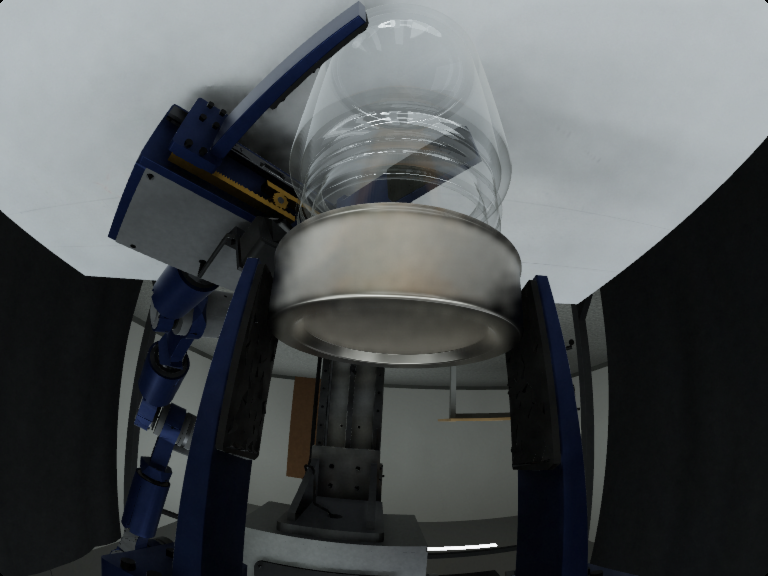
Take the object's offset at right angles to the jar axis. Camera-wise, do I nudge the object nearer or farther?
nearer

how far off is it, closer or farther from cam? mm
farther, 6 mm
